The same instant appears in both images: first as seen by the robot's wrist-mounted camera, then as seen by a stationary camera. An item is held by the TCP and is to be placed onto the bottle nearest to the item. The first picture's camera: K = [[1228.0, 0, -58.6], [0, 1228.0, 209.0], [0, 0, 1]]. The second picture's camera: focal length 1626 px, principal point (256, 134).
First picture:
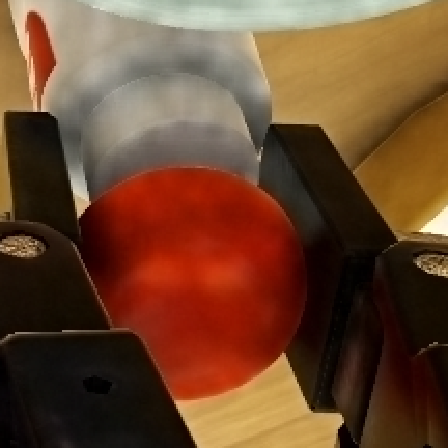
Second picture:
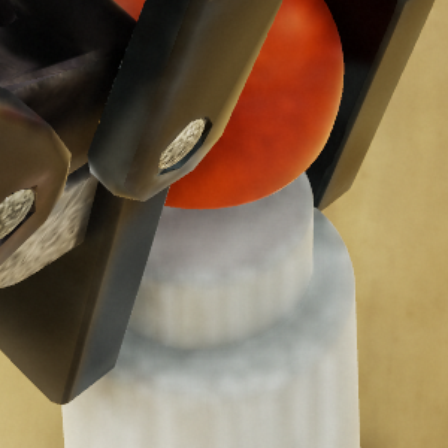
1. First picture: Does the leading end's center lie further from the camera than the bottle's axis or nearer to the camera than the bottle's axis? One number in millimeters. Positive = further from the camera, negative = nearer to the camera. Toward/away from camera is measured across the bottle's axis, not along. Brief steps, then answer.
The first picture: leading end at (176, 273), bottle at (175, 188)
The second picture: leading end at (179, 82), bottle at (200, 196)
Let g be the gap along the axis, d the offset away from the first picture's camera, and s the offset to the right in the first picture
s ≈ -2.6 mm
In the first picture it looks 10.1 mm out along the axis: 0.68 g + 0.73 d + 0.01 s = 10.1
In the second picture it looks -1.5 mm across the axis (right is positive): -0.9 d - 0.43 s = -1.5
Solving: g = 11.8 mm, d = 2.9 mm
Answer: 2.9
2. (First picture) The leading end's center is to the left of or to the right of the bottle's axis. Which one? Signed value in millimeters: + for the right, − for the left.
-2.6
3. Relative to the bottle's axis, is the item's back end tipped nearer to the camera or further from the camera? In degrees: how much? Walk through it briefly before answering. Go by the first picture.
Leading end at (176, 273)
10 mm back along its center line: (190, 316)
If it were straight, that would be at (192, 334)
The difference has a component of 15.0 px nearer to the camera
At about 5.67 px/mm, that's 15.0 / 5.67 = 2.6 mm
Its back end leans asin(2.6 / 10) = 15° that way, so its leading end points further from the camera
Answer: Nearer, 15°
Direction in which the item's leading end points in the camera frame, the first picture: [0.01, -0.45, 0.89]
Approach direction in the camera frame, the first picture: [-0.05, -0.67, 0.74]
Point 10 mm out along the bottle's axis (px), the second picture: (196, 121)
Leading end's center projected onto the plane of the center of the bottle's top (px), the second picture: (184, 171)
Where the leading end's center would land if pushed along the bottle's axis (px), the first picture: (159, 209)
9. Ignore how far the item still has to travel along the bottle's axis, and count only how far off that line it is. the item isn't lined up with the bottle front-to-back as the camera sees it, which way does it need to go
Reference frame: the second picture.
forward, toward the camera
